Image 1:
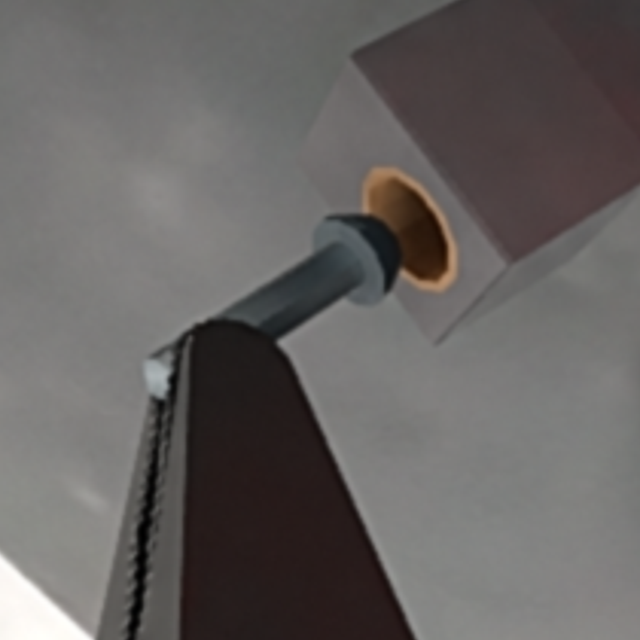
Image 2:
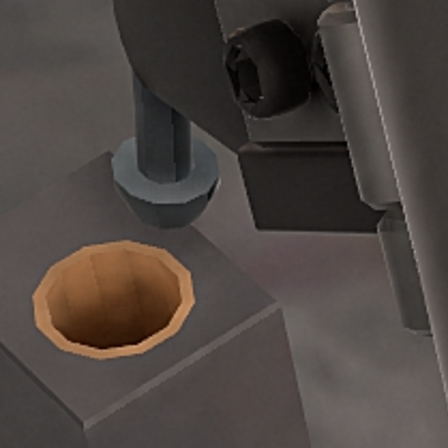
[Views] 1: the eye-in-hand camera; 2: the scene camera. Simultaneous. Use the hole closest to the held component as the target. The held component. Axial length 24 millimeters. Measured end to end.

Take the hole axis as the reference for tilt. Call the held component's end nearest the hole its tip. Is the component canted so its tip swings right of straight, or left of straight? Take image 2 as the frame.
Left
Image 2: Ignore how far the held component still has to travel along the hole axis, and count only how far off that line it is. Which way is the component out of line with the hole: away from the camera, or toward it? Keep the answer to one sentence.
It is out of line away from the camera.
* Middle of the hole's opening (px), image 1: [408, 230]
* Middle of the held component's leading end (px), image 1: [381, 242]
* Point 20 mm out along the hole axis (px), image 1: [214, 342]
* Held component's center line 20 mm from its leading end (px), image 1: [188, 366]
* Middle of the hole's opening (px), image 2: [113, 299]
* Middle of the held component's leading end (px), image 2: [167, 207]
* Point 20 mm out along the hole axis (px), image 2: [59, 88]
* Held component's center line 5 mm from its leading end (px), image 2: [164, 153]
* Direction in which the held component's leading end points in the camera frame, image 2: [0.00, 0.69, 0.73]
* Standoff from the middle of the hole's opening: 0.60 cm
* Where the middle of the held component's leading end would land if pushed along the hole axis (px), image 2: [182, 268]
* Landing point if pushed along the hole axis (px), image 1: [437, 209]
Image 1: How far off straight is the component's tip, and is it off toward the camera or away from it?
7°, away from the camera
